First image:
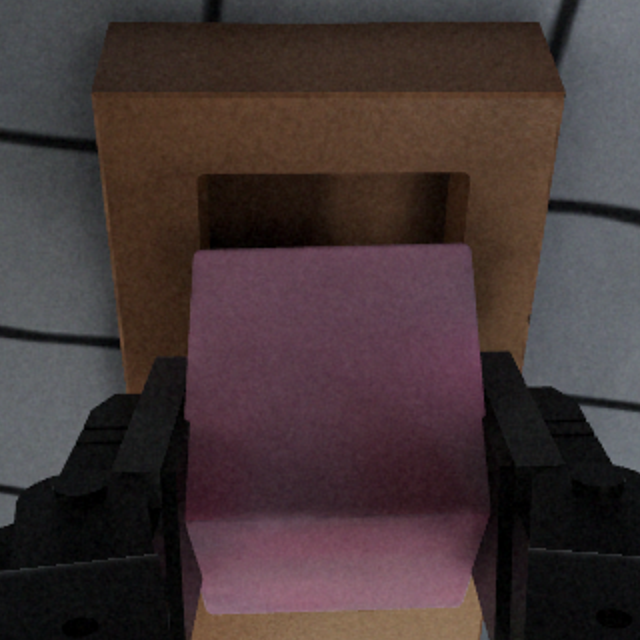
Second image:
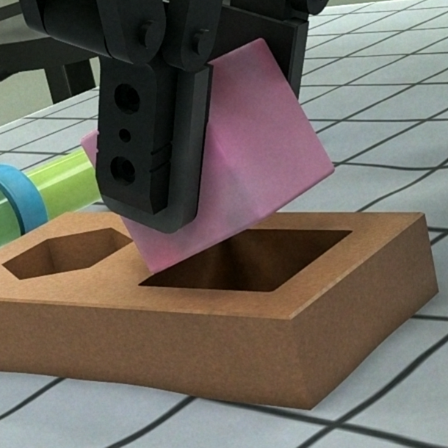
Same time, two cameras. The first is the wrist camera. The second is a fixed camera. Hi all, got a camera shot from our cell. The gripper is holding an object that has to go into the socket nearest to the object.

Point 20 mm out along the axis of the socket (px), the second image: [227, 174]
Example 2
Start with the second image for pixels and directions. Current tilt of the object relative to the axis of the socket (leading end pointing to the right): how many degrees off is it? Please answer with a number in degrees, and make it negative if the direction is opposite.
17
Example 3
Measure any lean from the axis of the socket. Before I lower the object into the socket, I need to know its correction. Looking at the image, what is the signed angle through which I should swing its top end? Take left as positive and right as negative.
-17°
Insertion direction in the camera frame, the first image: [-0.02, -0.62, 0.79]
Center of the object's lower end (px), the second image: [244, 223]
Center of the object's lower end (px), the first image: [332, 315]
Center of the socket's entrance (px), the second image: [246, 257]
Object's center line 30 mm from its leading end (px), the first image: [337, 534]
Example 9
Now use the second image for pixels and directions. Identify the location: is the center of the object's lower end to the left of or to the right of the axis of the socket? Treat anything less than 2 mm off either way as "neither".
neither
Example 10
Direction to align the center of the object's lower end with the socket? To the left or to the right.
Left
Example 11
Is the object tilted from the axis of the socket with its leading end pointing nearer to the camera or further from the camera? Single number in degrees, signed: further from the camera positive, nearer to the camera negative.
-13
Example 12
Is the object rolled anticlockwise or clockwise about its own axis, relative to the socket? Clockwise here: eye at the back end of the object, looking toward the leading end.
Anticlockwise
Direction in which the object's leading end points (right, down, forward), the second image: [0.49, 0.87, 0.03]
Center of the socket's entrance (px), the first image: [330, 287]
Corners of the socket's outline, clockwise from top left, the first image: [194, 172], [471, 172], [448, 386], [207, 388]
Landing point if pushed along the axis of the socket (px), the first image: [330, 277]
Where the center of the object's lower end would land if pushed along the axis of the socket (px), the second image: [252, 257]
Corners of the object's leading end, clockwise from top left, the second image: [150, 276], [230, 224], [339, 169], [262, 221]
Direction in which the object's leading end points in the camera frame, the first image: [-0.02, -0.86, 0.51]
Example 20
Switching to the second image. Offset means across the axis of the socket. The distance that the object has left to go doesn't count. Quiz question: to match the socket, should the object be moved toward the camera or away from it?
Away from it
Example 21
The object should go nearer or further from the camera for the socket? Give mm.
Further, 1.0 mm.
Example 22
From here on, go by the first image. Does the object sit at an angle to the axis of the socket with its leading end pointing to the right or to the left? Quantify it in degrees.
Right, 1 degree
